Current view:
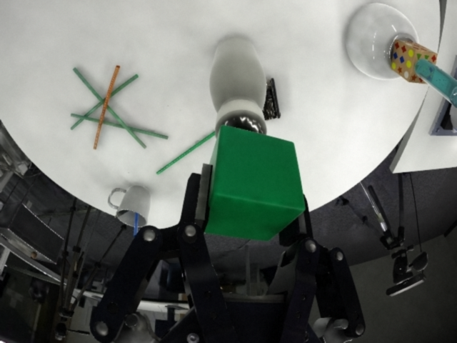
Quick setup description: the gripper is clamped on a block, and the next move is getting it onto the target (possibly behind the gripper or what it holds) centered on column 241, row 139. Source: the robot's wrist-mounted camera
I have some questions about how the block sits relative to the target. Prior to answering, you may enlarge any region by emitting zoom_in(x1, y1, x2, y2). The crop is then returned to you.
zoom_in(180, 100, 340, 260)
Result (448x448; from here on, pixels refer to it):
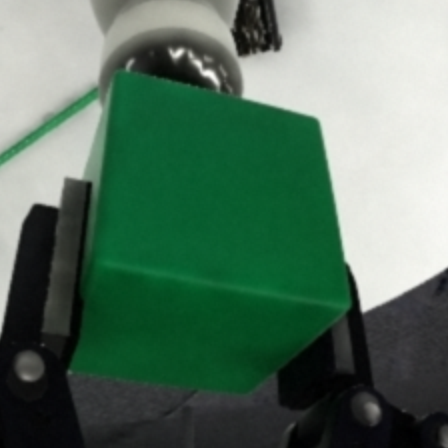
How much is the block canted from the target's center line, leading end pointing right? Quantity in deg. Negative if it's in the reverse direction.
3
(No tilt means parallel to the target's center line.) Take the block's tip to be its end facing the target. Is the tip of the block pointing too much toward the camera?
Yes
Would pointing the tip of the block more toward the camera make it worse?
Yes
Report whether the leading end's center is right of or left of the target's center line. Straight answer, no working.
Right
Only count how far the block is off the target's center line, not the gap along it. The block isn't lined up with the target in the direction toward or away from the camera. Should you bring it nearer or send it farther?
Farther
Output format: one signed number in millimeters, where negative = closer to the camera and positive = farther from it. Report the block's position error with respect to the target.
-2.9
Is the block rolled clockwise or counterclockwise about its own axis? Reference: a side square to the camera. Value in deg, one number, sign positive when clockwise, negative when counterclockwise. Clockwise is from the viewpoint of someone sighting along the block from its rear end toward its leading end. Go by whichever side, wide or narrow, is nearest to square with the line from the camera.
18
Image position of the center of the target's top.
[172, 109]
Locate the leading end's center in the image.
[189, 160]
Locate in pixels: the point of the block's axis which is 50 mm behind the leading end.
[187, 345]
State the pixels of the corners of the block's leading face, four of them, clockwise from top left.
[115, 64], [321, 115], [242, 232], [75, 199]
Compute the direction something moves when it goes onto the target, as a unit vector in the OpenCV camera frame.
[0.01, -0.72, 0.70]
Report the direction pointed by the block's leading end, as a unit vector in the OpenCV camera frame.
[0.05, -0.79, 0.61]
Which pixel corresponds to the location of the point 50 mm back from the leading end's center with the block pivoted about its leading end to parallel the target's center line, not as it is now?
[201, 332]
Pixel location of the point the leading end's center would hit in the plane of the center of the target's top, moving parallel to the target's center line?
[184, 100]
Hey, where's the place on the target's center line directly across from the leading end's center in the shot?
[176, 170]
